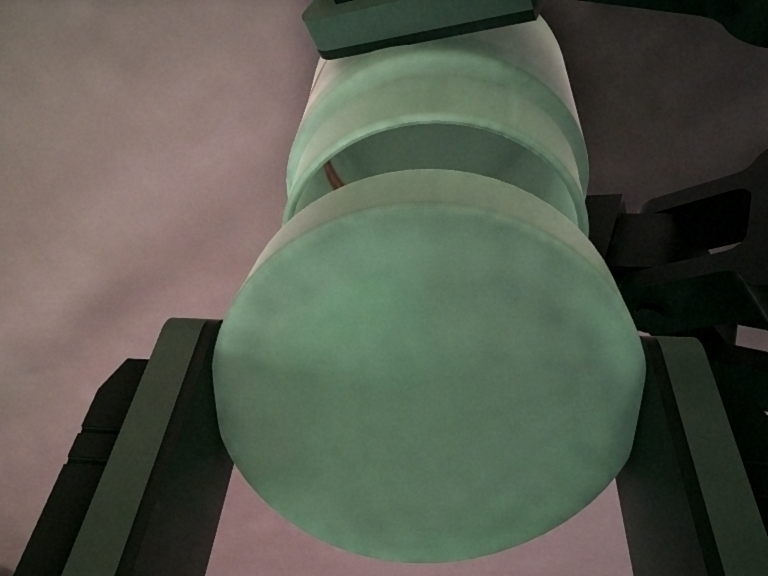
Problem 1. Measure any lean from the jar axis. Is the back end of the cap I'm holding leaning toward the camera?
Yes.
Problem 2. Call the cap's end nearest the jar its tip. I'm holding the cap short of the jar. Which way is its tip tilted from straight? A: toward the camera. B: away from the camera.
B
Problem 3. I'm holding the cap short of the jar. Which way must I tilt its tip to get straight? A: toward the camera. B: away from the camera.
A
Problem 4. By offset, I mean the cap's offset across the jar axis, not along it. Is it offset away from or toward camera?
Away
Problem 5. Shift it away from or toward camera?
Toward
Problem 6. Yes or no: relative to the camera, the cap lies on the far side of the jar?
Yes
